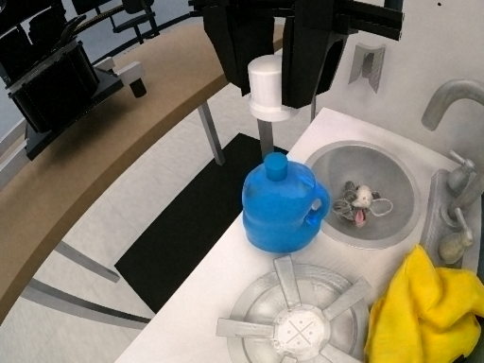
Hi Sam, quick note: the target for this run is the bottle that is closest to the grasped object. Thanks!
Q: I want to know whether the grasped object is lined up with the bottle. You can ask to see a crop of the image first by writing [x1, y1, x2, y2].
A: [180, 40, 360, 220]
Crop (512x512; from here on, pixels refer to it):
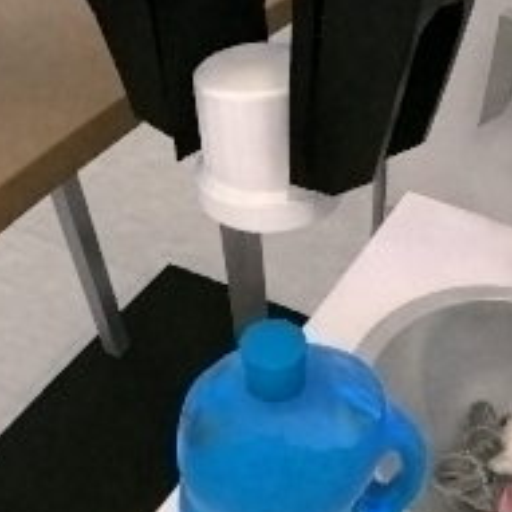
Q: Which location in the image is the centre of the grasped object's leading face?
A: [272, 188]
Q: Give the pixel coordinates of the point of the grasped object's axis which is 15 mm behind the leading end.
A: [264, 112]
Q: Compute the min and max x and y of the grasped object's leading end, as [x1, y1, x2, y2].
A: [199, 148, 347, 234]
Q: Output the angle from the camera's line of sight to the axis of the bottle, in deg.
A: 43°
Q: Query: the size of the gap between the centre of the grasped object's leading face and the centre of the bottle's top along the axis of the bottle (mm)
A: 45 mm
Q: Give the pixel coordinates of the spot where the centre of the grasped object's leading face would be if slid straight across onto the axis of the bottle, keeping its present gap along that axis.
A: [259, 172]
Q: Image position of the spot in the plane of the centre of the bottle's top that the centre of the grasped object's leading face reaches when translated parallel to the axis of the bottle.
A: [283, 359]
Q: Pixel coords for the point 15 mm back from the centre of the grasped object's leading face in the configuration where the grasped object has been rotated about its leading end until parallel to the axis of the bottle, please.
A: [266, 111]
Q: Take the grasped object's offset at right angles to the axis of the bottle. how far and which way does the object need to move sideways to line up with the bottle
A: 2 mm left
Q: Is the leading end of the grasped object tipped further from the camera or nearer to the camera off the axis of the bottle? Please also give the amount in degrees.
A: further, 2°
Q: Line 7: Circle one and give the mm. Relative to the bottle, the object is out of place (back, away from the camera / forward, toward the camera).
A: Forward, toward the camera, 5 mm
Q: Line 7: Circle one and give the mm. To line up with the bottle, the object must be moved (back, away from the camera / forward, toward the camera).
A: Back, away from the camera, 5 mm
